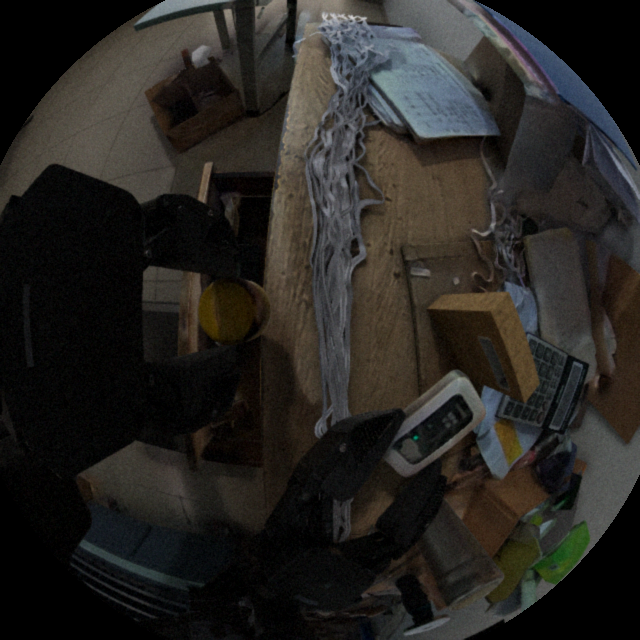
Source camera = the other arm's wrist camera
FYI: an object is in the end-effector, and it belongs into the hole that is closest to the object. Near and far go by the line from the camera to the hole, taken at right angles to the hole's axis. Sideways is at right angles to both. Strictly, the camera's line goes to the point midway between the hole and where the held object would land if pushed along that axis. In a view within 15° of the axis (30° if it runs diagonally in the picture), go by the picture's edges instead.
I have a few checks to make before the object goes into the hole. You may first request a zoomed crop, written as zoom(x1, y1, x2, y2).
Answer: zoom(340, 260, 590, 510)
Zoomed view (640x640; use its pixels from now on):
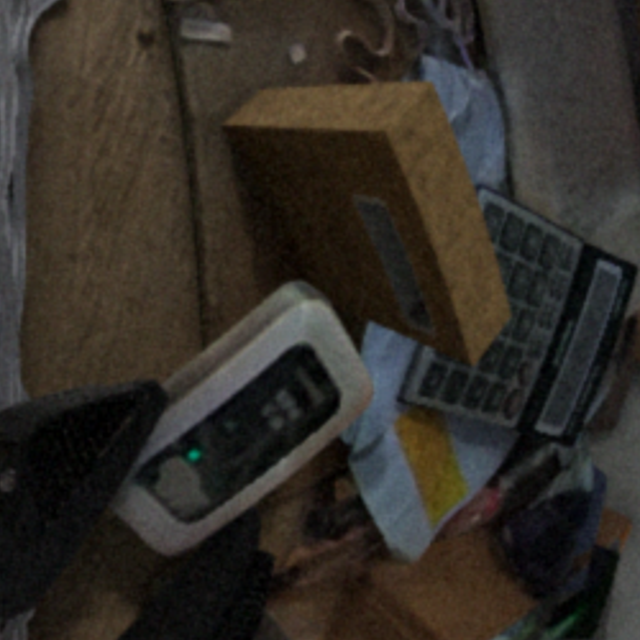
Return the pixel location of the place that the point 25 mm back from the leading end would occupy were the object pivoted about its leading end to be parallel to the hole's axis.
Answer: (293, 385)
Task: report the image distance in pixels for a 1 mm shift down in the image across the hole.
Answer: 2.6
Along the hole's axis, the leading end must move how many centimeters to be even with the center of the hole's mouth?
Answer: 3.46 cm
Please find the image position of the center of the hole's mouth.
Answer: (398, 268)
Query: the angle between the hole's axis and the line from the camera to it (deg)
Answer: 63
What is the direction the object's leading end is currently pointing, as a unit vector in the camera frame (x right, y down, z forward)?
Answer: [0.77, -0.63, -0.10]
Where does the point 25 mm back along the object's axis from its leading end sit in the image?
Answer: (290, 383)
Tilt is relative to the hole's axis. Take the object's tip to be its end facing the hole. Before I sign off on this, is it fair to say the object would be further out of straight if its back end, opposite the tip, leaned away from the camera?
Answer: Yes
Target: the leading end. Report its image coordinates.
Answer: (344, 334)
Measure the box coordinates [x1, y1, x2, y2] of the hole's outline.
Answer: [354, 200, 435, 332]
